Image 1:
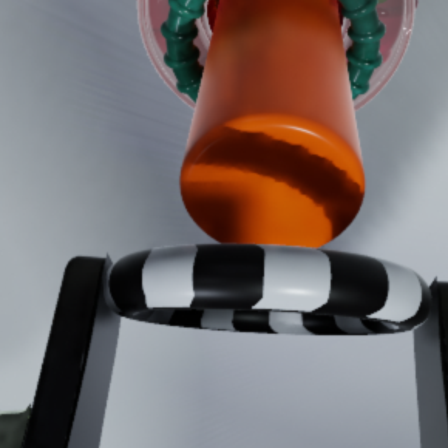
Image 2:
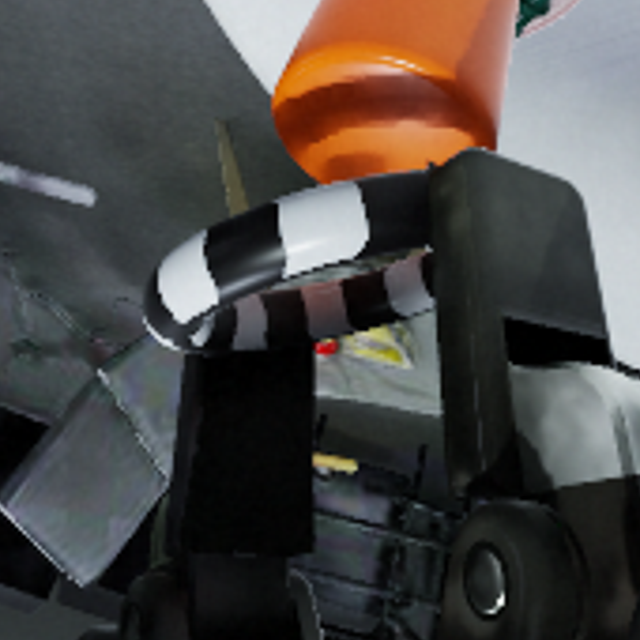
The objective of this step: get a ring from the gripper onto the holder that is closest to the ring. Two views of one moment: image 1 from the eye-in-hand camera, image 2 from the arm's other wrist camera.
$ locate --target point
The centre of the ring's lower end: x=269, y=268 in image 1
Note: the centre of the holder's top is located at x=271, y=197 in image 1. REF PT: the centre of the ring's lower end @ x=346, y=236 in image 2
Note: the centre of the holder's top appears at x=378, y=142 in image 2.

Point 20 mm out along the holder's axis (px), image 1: x=269, y=267
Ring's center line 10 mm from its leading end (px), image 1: x=266, y=322
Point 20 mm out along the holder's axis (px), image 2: x=347, y=235
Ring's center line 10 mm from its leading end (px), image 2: x=359, y=301
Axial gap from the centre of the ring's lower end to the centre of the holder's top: 20 mm
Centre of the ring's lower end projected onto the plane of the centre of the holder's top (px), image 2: x=377, y=141
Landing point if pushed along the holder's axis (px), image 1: x=271, y=196
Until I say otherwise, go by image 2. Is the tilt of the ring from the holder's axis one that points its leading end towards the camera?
Yes
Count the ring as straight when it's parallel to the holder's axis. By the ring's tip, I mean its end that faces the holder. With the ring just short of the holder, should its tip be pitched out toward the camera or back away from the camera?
Back away from the camera
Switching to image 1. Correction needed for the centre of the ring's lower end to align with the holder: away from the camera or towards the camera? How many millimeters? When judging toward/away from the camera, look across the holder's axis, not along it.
0 mm
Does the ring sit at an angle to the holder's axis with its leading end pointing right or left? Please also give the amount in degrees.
Right, 1 deg
